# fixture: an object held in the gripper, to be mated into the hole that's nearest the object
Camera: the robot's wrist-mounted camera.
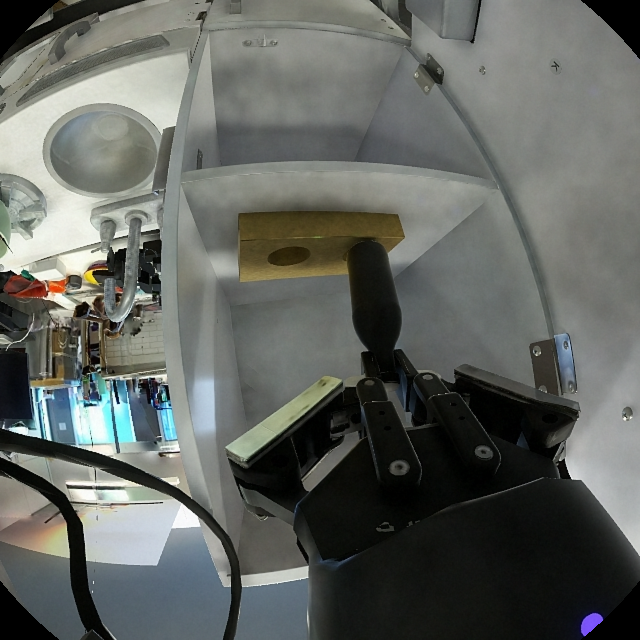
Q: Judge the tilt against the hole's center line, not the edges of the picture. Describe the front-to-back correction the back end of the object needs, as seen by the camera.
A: Leaning away from the camera
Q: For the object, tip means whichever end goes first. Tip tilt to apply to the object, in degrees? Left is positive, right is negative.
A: +2°
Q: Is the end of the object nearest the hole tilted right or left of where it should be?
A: right
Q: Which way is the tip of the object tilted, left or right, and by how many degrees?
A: Right, 2 degrees
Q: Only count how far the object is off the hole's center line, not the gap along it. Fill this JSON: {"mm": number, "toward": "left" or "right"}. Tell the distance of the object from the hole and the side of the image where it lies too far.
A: {"mm": 3.4, "toward": "right"}
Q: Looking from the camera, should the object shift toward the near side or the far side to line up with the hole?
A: Far side
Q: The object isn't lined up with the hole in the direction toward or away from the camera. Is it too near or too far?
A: Too near
